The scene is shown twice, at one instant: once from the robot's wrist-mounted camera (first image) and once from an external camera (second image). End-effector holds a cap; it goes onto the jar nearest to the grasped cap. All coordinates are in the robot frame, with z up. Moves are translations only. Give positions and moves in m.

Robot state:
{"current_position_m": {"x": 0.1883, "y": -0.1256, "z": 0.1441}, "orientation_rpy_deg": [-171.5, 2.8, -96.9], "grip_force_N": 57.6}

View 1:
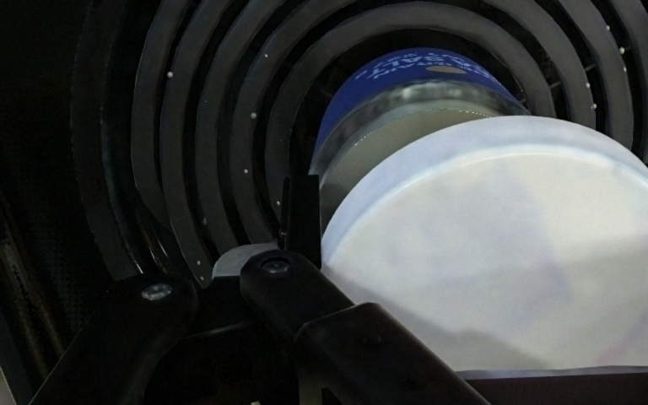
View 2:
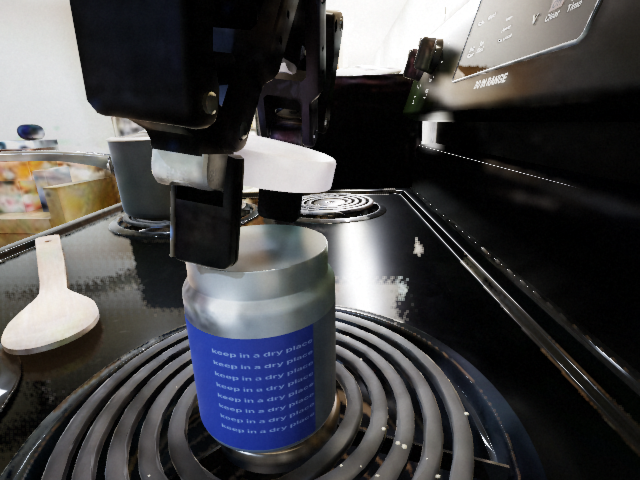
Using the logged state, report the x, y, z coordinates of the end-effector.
{"x": 0.1883, "y": -0.1256, "z": 0.1441}
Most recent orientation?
[-171.5, 2.8, -96.9]
